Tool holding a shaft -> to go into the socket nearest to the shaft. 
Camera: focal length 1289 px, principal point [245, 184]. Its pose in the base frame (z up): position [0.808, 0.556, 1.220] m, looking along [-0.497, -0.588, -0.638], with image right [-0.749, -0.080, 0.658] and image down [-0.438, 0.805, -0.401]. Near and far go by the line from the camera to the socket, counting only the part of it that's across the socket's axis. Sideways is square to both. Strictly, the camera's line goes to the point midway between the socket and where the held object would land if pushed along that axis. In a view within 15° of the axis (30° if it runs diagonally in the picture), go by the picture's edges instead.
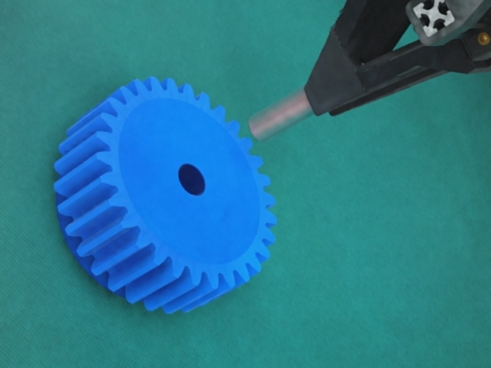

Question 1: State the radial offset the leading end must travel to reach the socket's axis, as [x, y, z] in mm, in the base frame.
[-0.7, 3.5, 0.0]
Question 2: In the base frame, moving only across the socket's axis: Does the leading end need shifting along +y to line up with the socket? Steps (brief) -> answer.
Move toward the bottom of the picture ≈ 2.7 mm, along [-0.79, 0.62, 0.00]
Move to the far side ≈ -2.3 mm, along [-0.62, -0.79, 0.00]
y: 2.7 × 0.62 + -2.3 × -0.79 = 3.5 mm
So: yes
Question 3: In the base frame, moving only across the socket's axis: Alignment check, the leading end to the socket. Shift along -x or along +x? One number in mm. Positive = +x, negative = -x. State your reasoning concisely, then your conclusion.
Move toward the bottom of the picture ≈ 2.7 mm, along [-0.79, 0.62, 0.00]
Move to the far side ≈ -2.3 mm, along [-0.62, -0.79, 0.00]
x: 2.7 × -0.79 + -2.3 × -0.62 = -0.7 mm
So: -0.7
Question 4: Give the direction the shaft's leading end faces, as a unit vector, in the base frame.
[0.12, 0.09, -0.99]
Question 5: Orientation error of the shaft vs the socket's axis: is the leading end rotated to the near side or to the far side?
near side
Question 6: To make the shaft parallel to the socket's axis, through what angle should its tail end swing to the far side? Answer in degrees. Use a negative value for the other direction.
-9
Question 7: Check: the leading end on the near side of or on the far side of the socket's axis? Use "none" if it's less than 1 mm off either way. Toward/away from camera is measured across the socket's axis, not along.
far side
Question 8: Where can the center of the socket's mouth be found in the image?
[192, 179]
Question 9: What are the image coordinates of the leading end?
[257, 129]
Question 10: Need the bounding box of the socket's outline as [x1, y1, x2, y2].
[179, 164, 204, 194]
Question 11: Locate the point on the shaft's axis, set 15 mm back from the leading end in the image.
[286, 113]
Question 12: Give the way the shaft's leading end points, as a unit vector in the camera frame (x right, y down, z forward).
[-0.75, 0.42, 0.51]
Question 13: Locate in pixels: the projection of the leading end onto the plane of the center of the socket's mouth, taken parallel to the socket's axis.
[191, 172]
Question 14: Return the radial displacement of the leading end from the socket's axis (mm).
3.5 mm
